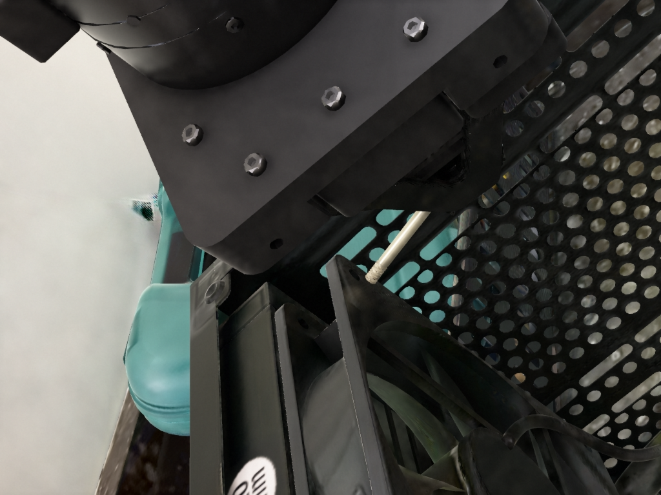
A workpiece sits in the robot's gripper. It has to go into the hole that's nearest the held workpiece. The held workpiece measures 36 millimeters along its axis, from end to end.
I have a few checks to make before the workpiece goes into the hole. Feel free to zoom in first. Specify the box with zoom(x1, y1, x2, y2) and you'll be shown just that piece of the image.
zoom(320, 170, 480, 330)
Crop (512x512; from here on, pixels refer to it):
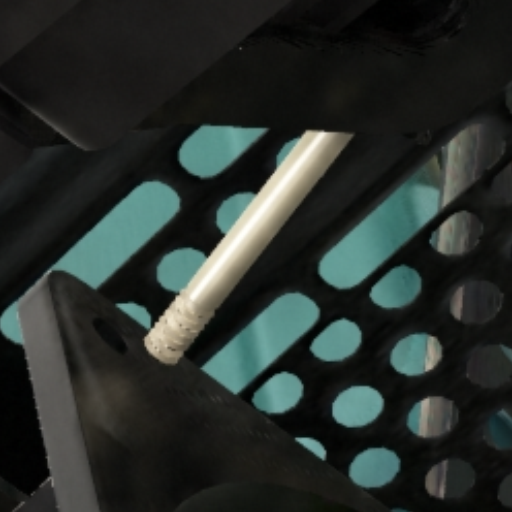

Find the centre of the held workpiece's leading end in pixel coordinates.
[158, 353]

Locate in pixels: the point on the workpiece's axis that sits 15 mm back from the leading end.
[256, 227]

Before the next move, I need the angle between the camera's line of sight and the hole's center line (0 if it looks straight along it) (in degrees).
72.2

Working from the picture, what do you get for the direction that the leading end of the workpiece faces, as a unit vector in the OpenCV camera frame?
[-0.52, 0.71, 0.48]

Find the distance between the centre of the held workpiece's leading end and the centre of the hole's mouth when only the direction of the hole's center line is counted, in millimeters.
2.8

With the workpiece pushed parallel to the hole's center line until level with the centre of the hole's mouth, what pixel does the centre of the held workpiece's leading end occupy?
[135, 374]

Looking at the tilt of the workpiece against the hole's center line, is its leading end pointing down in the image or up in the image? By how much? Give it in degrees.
8.5 deg down

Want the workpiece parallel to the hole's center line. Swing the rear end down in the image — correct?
yes

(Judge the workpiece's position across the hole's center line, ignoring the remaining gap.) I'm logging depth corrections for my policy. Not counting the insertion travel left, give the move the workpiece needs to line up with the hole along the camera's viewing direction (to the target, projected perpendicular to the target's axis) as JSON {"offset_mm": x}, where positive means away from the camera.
{"offset_mm": 2.0}

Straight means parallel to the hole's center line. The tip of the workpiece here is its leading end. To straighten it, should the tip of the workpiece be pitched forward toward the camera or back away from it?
The tip should be pitched forward toward the camera.

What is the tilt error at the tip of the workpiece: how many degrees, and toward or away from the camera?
11.8° away from the camera
